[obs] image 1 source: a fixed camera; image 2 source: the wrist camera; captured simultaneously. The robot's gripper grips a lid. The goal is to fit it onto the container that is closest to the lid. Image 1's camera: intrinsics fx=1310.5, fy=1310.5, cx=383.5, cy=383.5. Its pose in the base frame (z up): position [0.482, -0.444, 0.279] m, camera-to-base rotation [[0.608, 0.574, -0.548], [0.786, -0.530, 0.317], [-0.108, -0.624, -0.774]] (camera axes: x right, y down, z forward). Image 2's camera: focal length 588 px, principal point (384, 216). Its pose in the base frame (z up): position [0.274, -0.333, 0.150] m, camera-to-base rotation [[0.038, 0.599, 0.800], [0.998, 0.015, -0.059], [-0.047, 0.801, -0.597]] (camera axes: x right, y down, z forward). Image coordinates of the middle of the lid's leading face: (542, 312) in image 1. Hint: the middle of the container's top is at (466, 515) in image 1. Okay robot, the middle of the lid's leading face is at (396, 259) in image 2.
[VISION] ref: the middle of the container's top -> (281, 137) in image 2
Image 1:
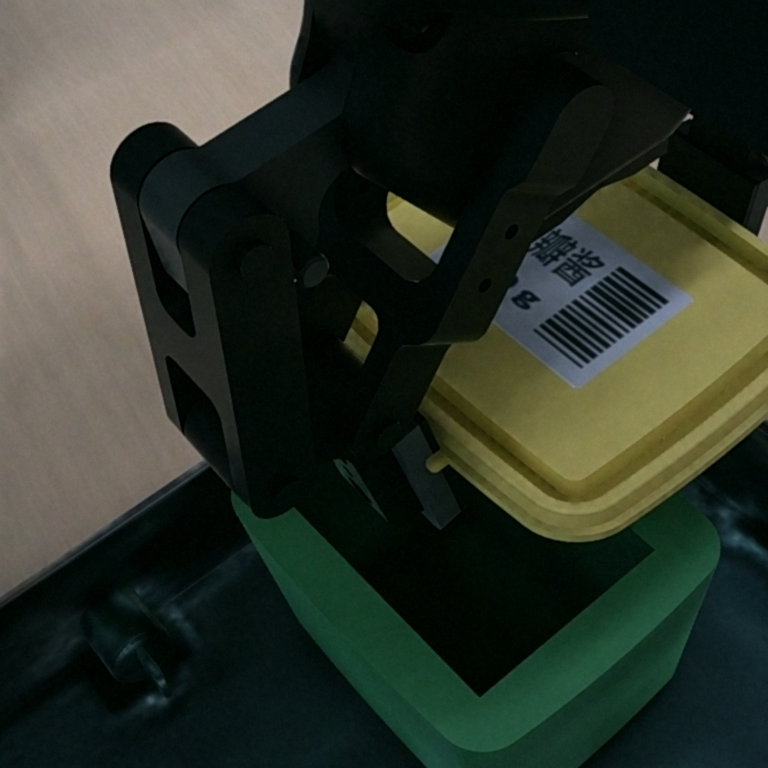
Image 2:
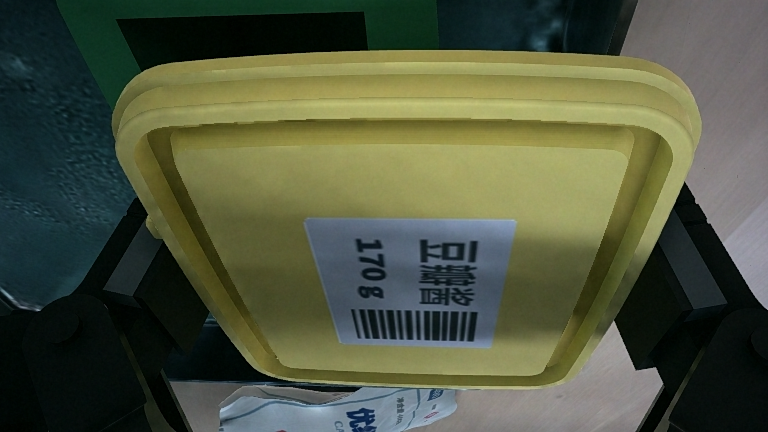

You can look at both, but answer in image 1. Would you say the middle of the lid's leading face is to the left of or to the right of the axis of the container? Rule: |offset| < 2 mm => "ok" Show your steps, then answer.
Leading end at (542, 312), container at (466, 515)
Gap along the axis ≈ 34.8 mm
Pushed straight on, it lands at (544, 424)
Its miss has a component of 83.7 px to the right
Scale that way ≈ 4.98 px/mm
Offset = 83.7 / 4.98 = 16.8 mm
Final answer: right
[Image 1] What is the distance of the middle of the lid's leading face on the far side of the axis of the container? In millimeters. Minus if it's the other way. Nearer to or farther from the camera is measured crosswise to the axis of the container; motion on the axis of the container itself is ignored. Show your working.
Image 1: leading end at (542, 312), container at (466, 515)
Image 2: leading end at (396, 259), container at (281, 137)
Let g be the gap along the axis, d the offset away from image 1's camera, and s the offset to the right in image 1
s ≈ 16.8 mm
In image 1 it looks 36.0 mm out along the axis: 0.55 g + 0.84 d - 0.05 s = 36.0
In image 2 it looks 15.9 mm out along the axis: 0.73 g - 0.64 d + 0.23 s = 15.9
Solving: g = 34.9 mm, d = 21.0 mm
Final answer: 21.0
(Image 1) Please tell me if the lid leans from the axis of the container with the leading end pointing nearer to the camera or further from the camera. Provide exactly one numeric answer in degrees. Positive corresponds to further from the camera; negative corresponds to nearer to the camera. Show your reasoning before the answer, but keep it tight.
If it were straight, the lid would be seen about 42° from end-on
It's seen about 41° from end-on
Its tail end leans 42 - 41 = 1° nearer to the camera, so its leading end points further from the camera
Final answer: 1
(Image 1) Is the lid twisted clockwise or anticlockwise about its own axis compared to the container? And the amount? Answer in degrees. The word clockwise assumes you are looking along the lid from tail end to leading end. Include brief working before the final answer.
Across its leading end, its midline runs from (382, 428) to (686, 206)
Matched to the container, that would run from (379, 425) to (690, 209)
So it's rolled about 1° anticlockwise
Final answer: anticlockwise, 1°
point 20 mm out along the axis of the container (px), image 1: (460, 456)
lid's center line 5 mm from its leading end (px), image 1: (542, 294)
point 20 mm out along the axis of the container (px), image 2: (266, 210)
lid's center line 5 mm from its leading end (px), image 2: (395, 285)
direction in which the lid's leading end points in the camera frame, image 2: [0.06, -0.81, 0.59]
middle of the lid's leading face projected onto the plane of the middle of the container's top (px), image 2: (402, 116)
